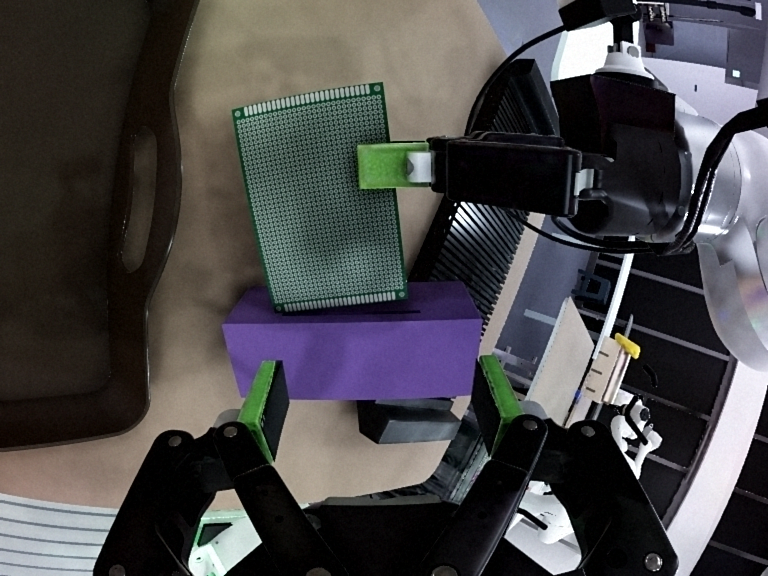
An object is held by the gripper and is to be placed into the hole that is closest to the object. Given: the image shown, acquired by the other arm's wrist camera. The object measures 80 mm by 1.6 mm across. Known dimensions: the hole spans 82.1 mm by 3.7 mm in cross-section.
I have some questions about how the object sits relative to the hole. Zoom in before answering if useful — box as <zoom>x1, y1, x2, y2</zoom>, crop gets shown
<zoom>210, 30, 550, 370</zoom>
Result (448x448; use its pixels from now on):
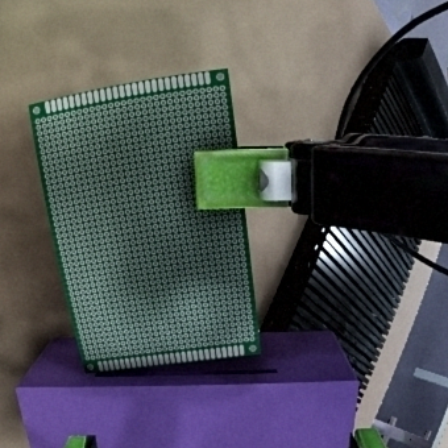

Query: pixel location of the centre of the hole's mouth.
[184, 373]

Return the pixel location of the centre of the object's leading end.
[170, 363]

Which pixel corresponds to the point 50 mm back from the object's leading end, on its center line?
[151, 254]

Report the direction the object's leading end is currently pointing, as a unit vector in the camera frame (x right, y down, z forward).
[0.12, 0.91, 0.40]

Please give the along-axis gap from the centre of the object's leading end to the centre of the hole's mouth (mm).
4.5 mm

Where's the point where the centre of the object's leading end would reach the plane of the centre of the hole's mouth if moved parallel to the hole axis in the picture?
[171, 372]

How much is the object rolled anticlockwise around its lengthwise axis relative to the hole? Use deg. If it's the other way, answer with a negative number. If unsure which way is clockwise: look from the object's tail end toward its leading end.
0

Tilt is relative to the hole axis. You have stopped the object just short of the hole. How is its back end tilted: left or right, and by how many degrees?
Left, 6°

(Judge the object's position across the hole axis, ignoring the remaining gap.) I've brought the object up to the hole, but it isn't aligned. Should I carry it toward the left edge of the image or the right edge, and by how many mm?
The right edge, 5.8 mm

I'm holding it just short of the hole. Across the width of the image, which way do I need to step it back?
To the right.
